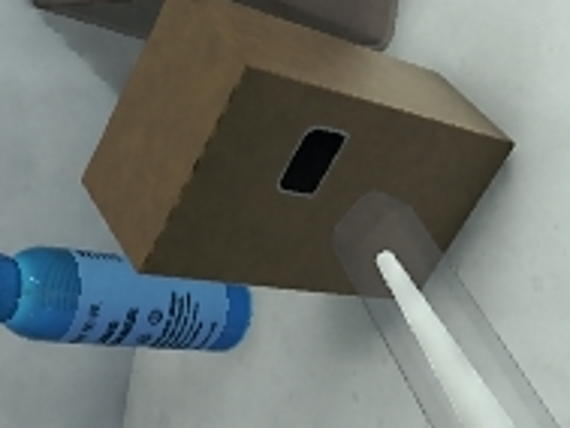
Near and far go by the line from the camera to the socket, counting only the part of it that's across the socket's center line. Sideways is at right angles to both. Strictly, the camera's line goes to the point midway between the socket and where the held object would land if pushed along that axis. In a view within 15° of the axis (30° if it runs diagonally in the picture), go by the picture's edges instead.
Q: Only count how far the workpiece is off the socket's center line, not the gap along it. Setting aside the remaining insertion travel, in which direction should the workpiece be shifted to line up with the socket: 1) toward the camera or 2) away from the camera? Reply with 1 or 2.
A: 2
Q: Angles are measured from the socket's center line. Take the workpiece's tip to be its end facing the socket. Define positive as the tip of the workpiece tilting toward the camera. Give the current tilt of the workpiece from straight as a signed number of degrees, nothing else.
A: -9
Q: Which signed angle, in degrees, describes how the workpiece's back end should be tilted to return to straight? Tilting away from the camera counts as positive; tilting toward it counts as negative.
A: +9°
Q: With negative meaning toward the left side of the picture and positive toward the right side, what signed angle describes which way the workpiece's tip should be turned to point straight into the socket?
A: -6°
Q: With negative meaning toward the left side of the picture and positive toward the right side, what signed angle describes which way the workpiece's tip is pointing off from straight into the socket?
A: +6°
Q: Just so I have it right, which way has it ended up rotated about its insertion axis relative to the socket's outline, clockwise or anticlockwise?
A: Clockwise
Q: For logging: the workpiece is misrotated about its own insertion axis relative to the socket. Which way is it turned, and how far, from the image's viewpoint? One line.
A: clockwise 10 degrees
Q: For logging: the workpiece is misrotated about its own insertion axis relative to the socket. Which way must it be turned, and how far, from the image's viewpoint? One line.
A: counterclockwise 10 degrees
